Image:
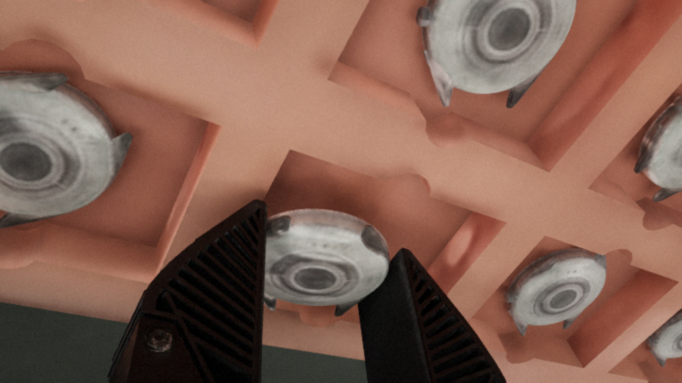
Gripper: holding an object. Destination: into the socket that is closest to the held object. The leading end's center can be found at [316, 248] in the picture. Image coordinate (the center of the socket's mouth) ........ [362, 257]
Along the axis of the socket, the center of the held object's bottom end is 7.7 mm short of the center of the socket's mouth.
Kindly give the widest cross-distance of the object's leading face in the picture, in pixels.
143
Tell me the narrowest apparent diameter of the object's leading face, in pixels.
80
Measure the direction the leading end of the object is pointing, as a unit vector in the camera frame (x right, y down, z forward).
[0.01, -0.77, 0.64]
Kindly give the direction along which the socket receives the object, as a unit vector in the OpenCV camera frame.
[-0.21, -0.62, 0.76]
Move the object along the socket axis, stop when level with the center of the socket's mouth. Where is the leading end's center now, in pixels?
[312, 230]
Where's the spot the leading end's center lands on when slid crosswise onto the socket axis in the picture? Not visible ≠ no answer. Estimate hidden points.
[368, 274]
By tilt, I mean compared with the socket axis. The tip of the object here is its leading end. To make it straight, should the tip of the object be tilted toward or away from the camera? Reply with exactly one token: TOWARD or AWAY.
AWAY
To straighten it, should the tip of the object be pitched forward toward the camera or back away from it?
The tip should be pitched back away from the camera.
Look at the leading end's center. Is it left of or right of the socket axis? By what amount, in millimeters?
12.9 mm left
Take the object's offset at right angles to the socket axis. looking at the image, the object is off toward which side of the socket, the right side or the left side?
the left side
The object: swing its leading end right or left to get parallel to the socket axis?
left
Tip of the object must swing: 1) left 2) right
1
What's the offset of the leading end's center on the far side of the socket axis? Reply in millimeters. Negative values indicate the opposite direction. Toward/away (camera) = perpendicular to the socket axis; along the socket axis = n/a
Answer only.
-18.0
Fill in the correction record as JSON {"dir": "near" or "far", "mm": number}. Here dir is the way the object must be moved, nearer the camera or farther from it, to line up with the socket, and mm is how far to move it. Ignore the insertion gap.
{"dir": "far", "mm": 18.0}
